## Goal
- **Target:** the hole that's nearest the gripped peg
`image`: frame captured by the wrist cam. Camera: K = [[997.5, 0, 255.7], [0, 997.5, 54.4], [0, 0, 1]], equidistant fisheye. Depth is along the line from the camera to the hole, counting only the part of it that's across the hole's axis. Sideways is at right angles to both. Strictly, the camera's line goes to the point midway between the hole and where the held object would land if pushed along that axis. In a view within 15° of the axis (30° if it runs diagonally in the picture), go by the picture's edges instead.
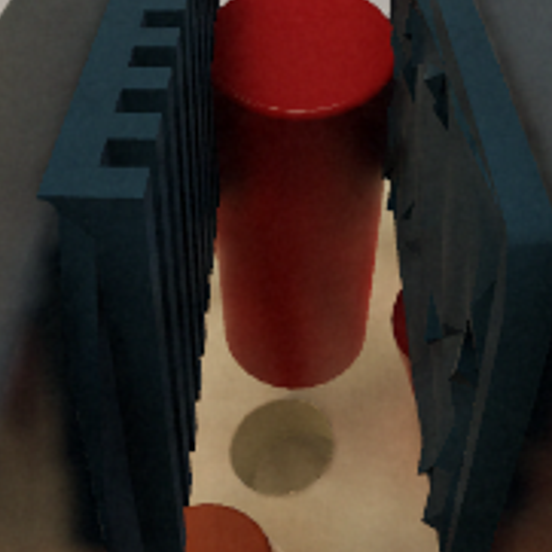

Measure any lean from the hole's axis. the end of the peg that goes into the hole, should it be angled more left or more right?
right

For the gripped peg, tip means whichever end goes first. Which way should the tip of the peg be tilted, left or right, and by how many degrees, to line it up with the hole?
Right, 13 degrees

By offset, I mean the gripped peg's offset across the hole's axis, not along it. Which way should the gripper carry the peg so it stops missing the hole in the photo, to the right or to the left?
It should carry it to the left.

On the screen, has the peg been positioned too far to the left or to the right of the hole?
It has been positioned too far to the right.

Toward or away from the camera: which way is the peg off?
Toward the camera

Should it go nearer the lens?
No

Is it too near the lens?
Yes

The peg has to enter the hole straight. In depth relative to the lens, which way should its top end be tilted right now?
Away from the lens
